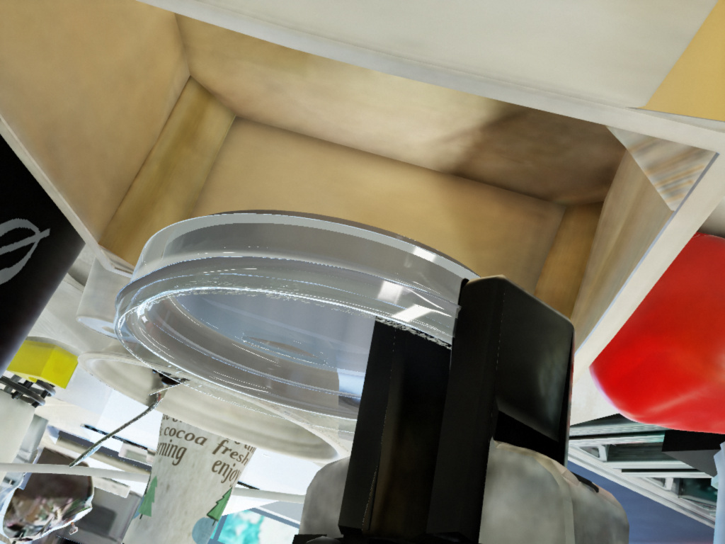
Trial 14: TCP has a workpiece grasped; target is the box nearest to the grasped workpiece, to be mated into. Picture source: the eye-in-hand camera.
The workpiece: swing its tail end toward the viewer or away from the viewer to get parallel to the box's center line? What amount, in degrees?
2° away
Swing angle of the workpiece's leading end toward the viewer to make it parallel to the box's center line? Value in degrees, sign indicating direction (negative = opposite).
2
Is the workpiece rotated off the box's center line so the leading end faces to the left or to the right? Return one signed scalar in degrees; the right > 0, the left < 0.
-7
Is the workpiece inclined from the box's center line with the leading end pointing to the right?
no
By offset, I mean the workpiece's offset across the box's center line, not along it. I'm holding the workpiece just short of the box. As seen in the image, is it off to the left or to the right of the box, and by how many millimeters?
To the right, 11 mm
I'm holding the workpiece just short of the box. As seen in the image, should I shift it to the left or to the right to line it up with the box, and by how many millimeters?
To the left, 11 mm
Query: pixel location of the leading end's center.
[334, 295]
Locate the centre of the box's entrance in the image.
[298, 231]
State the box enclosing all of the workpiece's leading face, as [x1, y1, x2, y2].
[166, 210, 506, 357]
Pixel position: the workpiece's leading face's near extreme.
[368, 224]
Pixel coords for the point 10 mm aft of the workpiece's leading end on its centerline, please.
[323, 342]
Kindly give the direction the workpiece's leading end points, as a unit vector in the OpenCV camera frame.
[0.19, -0.90, 0.40]
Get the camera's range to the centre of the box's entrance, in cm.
16.6 cm
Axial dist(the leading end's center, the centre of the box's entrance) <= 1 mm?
no
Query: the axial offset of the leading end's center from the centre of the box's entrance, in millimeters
10
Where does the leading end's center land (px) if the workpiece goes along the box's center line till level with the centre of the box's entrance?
[351, 250]
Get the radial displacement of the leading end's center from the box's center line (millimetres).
12
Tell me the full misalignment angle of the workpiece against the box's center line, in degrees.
7
